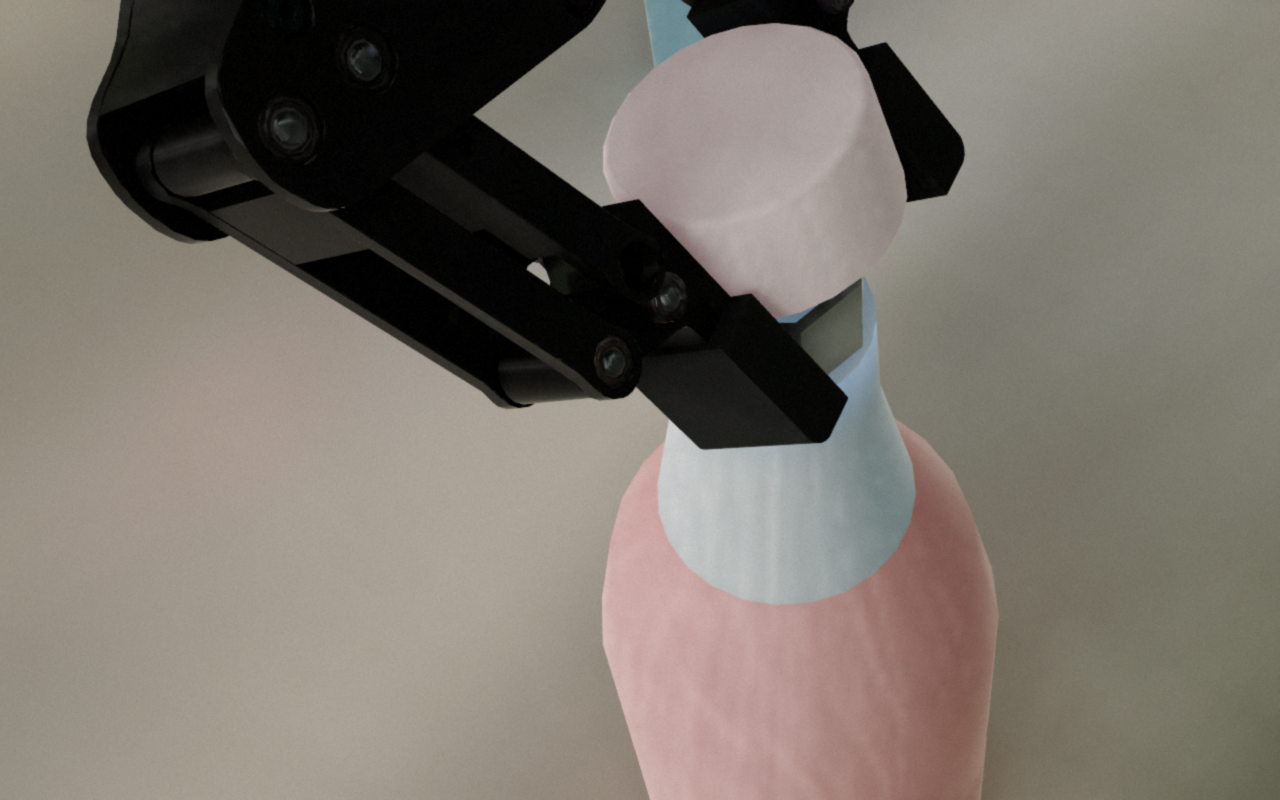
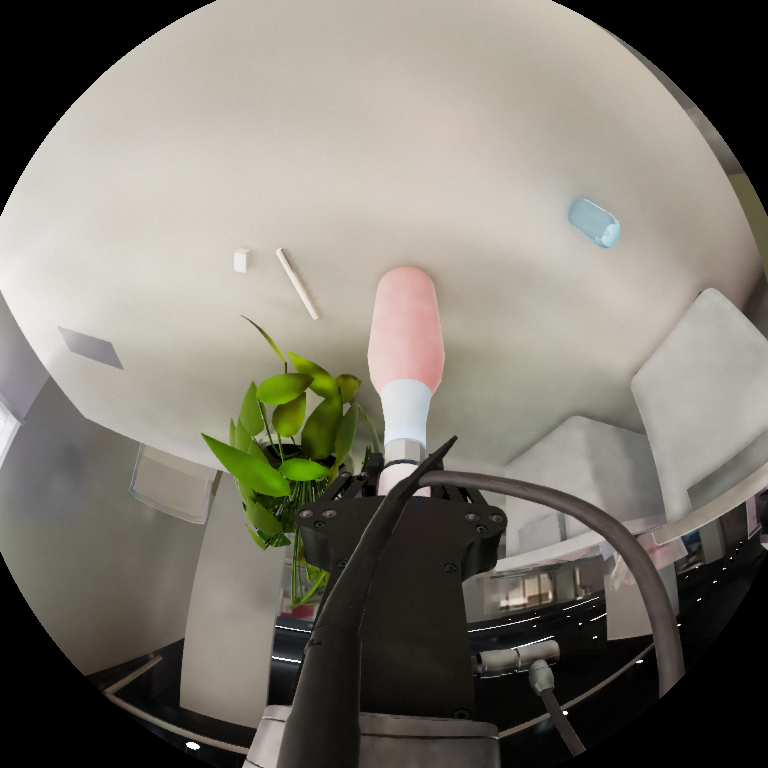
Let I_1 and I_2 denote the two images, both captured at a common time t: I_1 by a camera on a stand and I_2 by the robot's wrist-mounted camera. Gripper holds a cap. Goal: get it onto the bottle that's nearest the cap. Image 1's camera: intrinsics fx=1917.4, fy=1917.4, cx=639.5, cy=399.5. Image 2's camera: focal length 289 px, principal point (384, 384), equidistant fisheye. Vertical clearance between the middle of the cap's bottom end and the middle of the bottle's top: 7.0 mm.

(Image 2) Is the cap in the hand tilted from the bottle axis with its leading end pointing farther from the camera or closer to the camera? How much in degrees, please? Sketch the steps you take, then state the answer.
If it were straight, the cap would be seen about 68° from end-on
It's seen about 53° from end-on
Its tail end leans 68 - 53 = 15° closer to the camera, so its leading end points farther from the camera
So: 15° farther

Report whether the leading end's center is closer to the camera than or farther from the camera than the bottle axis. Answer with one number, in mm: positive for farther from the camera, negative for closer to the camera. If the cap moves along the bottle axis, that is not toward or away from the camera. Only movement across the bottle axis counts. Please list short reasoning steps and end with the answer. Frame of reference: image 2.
Image 2: leading end at (404, 479), bottle at (404, 467)
Image 1: leading end at (775, 216), bottle at (762, 250)
Let g be the gap along the axis, d the offset away from image 2's camera, and s the offset to the right in image 2
s ≈ 0.3 mm
In image 2 it looks 7.2 mm out along the axis: 0.91 g + 0.41 d = 7.2
In image 1 it looks 1.9 mm across the axis (right is positive): 0.87 d + 0.49 s = 1.9
Solving: g = 7.0 mm, d = 2.0 mm
So: +2.0

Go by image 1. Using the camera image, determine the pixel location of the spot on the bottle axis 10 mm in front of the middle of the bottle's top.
(757, 196)

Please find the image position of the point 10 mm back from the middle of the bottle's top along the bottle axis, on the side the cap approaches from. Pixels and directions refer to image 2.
(404, 482)

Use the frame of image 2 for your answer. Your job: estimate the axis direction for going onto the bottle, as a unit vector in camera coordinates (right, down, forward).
[0.06, -0.76, 0.65]

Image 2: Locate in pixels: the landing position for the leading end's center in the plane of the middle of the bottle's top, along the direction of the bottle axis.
(405, 468)

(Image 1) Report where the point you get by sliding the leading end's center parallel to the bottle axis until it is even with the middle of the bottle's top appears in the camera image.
(778, 254)
